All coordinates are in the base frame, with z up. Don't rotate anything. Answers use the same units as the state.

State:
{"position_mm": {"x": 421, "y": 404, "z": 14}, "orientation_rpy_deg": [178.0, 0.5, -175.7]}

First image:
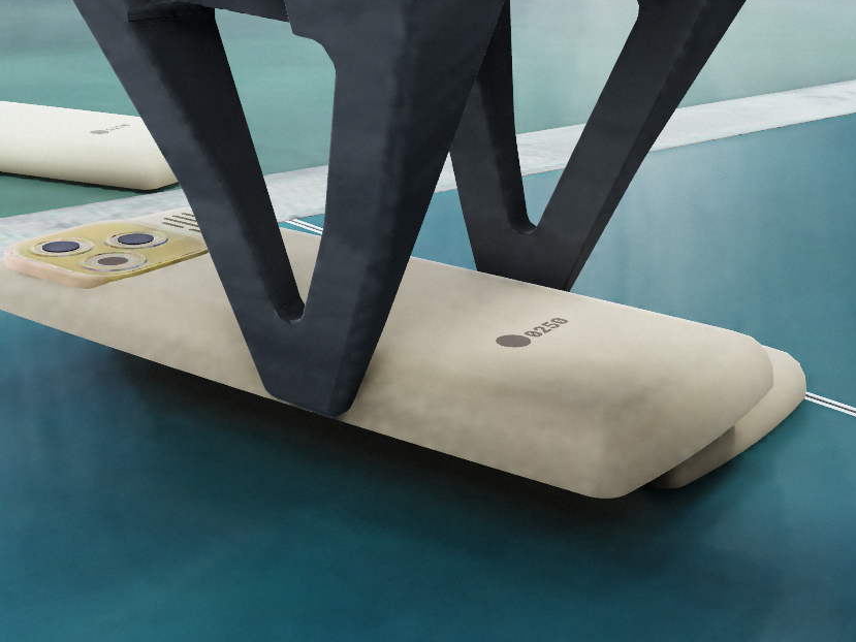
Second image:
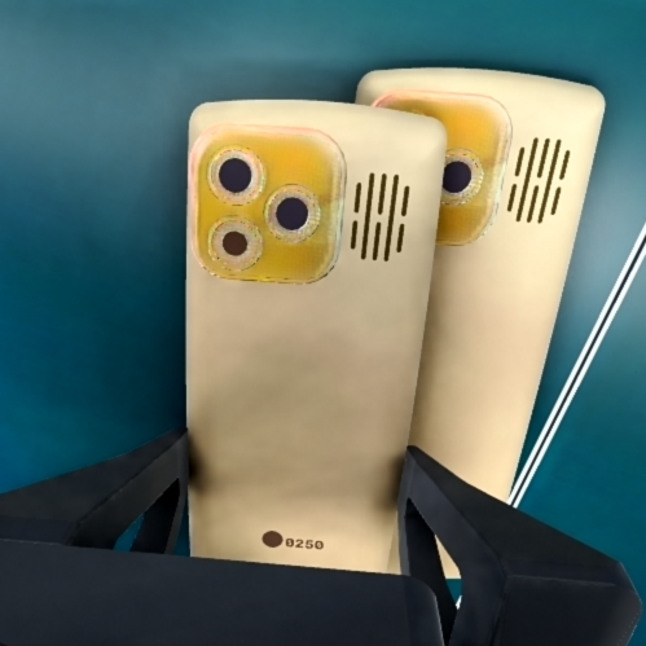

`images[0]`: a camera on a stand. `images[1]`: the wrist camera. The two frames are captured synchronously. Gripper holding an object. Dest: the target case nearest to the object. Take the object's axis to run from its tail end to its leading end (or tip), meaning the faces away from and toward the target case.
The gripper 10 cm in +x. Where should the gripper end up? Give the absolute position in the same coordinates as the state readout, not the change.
{"x": 521, "y": 404, "z": 14}
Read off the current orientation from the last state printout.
[178.0, 0.5, -175.7]
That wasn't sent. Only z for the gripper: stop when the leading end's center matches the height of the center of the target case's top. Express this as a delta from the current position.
{"x": 0, "y": 0, "z": -3}
